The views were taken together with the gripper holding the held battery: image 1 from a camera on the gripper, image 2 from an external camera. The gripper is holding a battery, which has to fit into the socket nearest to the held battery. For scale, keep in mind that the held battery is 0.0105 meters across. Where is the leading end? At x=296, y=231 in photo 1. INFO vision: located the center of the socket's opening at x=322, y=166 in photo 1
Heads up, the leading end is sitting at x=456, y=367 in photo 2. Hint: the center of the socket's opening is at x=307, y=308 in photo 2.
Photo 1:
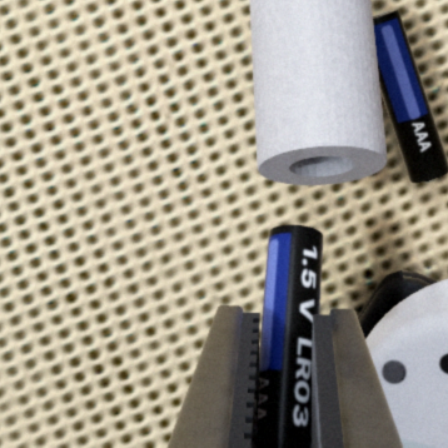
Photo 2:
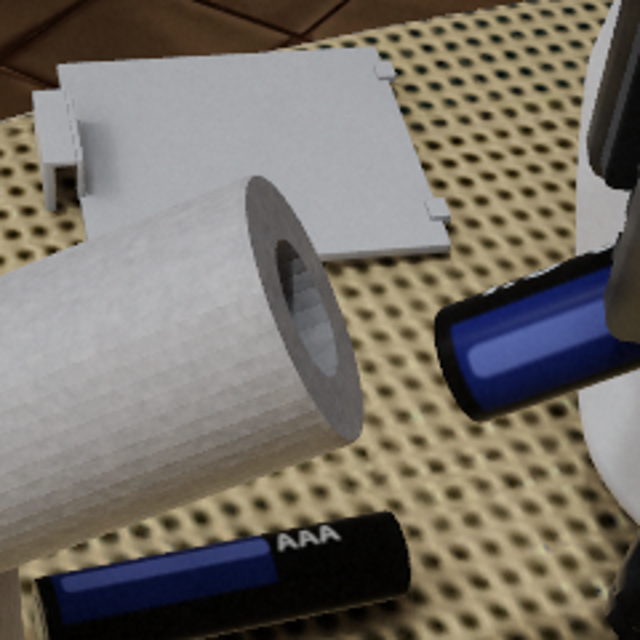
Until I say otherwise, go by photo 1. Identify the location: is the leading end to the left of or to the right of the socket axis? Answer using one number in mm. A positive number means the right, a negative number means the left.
-5.8
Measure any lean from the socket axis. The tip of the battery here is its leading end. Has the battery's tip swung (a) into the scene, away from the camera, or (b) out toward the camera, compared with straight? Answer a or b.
a
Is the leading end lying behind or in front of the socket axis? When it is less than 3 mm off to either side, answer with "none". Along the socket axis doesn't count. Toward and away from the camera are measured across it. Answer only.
Behind
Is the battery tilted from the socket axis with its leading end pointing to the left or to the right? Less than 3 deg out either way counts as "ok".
Right
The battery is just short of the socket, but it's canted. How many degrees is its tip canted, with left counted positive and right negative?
-7°
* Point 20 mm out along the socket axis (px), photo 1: x=330, y=272
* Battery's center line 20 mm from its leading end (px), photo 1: x=289, y=336
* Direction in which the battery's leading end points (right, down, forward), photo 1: [0.08, -0.86, 0.50]
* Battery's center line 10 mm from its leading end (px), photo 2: x=562, y=329
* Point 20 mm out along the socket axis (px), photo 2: x=522, y=224
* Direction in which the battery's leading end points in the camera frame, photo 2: [-0.87, 0.29, 0.40]
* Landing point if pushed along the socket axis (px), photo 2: x=346, y=408
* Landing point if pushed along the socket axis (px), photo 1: x=293, y=179
